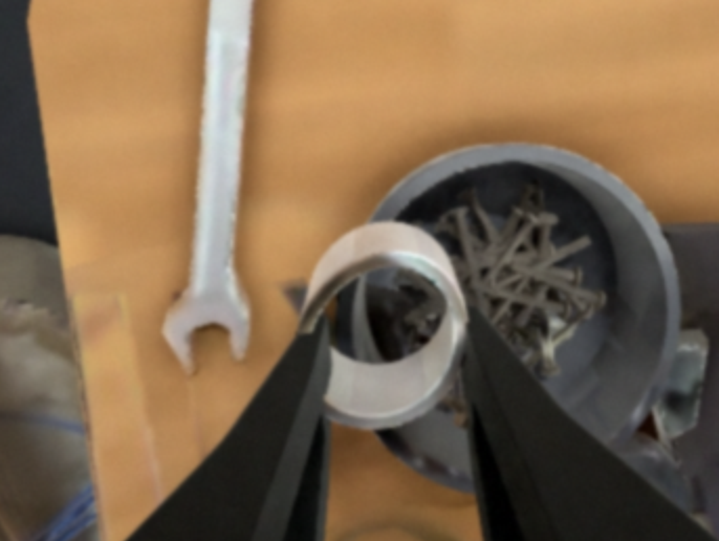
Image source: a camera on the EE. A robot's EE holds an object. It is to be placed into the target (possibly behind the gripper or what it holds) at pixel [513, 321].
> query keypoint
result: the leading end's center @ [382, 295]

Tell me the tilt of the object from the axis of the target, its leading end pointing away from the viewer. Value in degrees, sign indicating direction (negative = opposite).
-1.0

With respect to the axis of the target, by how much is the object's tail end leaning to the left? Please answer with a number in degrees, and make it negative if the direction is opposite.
+0.7

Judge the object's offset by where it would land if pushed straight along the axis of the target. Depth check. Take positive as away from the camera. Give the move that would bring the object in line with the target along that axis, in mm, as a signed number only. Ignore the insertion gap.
+18.7
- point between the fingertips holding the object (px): [395, 337]
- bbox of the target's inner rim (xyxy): [353, 162, 665, 481]
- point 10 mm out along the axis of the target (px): [524, 342]
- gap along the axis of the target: 10.5 mm
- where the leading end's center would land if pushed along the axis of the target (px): [382, 277]
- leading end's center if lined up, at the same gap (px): [525, 343]
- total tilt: 1.2°
